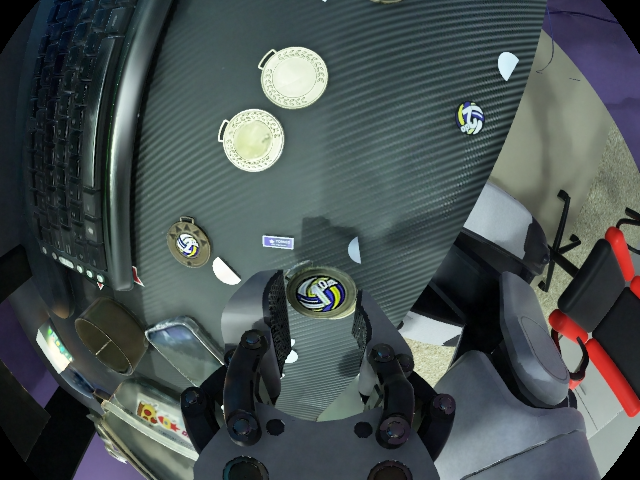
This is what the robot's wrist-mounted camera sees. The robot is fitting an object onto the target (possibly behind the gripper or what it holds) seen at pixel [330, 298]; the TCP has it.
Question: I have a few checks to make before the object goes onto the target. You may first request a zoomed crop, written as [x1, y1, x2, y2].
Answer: [180, 170, 430, 420]
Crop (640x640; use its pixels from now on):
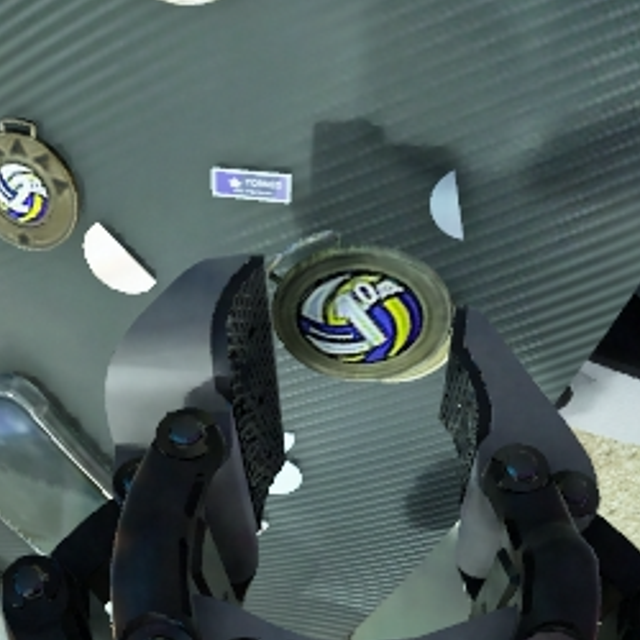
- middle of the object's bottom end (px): (356, 309)
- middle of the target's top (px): (384, 329)
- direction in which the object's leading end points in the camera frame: [0.03, -0.50, 0.86]
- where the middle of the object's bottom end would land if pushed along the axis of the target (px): (361, 238)

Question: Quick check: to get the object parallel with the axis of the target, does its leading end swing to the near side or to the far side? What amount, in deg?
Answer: 5° to the far side

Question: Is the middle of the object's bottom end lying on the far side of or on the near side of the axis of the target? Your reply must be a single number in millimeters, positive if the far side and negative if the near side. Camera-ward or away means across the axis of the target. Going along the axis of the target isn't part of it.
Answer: -29.5

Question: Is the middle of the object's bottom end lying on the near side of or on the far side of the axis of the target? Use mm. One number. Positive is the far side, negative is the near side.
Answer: -29.5
